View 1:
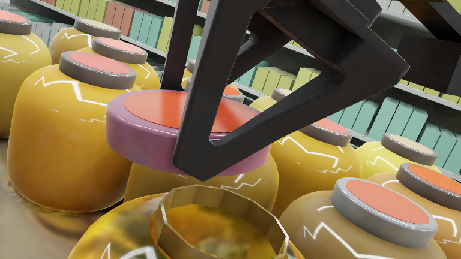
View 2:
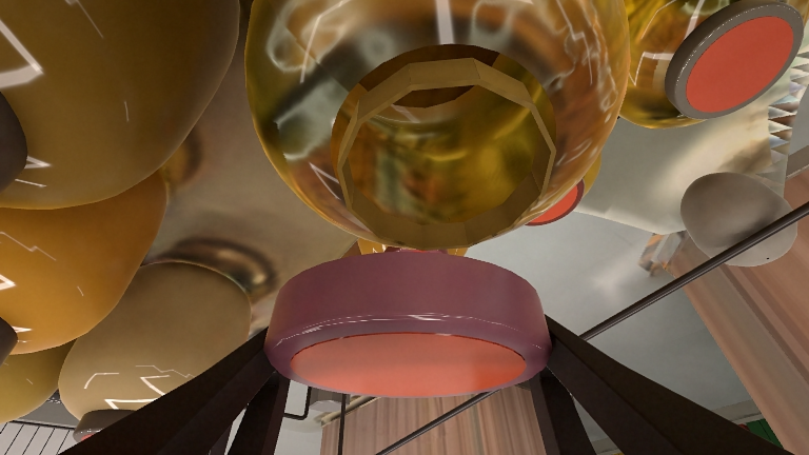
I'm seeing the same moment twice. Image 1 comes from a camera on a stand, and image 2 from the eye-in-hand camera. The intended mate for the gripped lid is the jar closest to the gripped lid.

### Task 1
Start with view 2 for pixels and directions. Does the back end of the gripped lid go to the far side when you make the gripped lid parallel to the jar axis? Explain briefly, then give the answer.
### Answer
If it were straight, the gripped lid would be seen about 60° from end-on
It's seen about 68° from end-on
Its back end leans 68 - 60 = 8° to the far side, so its leading end points to the near side
Answer: No
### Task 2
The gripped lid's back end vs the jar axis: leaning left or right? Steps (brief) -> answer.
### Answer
Leading end at (408, 317)
10 mm back along its center line: (408, 352)
If it were straight, that would be at (409, 350)
The difference has a component of 1.7 px left
At about 3.74 px/mm, that's 1.7 / 3.74 = 0.5 mm
Its back end leans asin(0.5 / 10) = 3° that way, so its leading end points right
Answer: Left
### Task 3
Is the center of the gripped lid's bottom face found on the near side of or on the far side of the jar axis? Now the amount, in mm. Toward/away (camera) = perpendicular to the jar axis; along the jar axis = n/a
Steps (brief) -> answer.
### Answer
View 2: leading end at (408, 317), jar at (445, 182)
View 1: leading end at (189, 141), jar at (225, 219)
Let g be the gap along the axis, d the offset away from view 2's camera, and s the offset to the right in view 2
s ≈ -14.1 mm
In view 2 it looks 35.7 mm out along the axis: 0.65 g + 0.76 d + 0.07 s = 35.7
In view 1 it looks 26.5 mm out along the axis: 0.87 g - 0.23 d - 0.44 s = 26.5
Solving: g = 29.4 mm, d = 23.1 mm
Answer: Far side, 23.1 mm
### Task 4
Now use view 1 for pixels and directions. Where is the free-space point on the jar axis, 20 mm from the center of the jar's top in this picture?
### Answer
(239, 182)
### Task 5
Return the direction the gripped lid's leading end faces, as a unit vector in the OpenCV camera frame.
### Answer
[-0.16, 0.94, 0.30]
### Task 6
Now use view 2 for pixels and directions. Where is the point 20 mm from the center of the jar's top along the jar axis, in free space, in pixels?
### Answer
(453, 233)
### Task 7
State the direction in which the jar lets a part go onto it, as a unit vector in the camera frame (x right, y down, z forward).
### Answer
[-0.03, -0.72, 0.69]
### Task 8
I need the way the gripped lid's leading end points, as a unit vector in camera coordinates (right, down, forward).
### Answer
[0.00, -0.82, 0.57]
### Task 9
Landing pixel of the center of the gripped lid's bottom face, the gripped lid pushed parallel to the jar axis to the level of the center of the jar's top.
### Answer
(405, 239)
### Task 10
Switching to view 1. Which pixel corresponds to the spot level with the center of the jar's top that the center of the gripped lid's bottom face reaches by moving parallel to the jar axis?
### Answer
(172, 197)
